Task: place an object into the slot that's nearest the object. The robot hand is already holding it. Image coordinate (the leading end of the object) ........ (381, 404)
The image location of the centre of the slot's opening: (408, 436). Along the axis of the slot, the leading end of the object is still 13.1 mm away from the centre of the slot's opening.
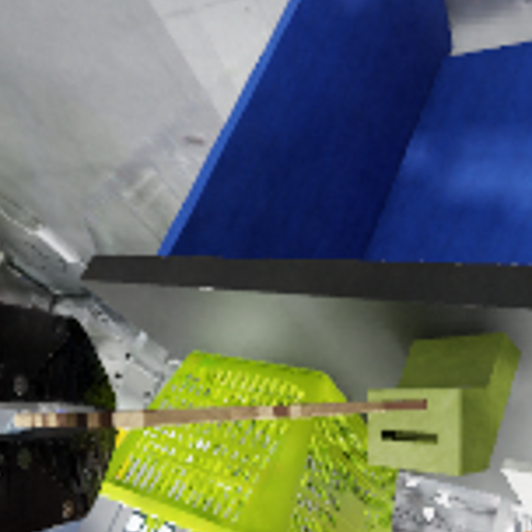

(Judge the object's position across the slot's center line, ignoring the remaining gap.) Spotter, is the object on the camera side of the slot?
No
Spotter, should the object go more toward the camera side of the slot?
Yes
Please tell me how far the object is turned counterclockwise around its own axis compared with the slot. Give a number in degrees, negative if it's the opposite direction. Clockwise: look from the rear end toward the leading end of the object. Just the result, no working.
2
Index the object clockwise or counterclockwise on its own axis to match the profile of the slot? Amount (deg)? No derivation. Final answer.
clockwise, 2°
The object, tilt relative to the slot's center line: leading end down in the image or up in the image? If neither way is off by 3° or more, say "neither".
neither
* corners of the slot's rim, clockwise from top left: (380, 429), (438, 433), (438, 444), (380, 439)
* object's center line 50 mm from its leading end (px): (324, 407)
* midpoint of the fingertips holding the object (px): (106, 416)
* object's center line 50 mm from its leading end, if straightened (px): (322, 407)
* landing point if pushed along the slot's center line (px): (394, 404)
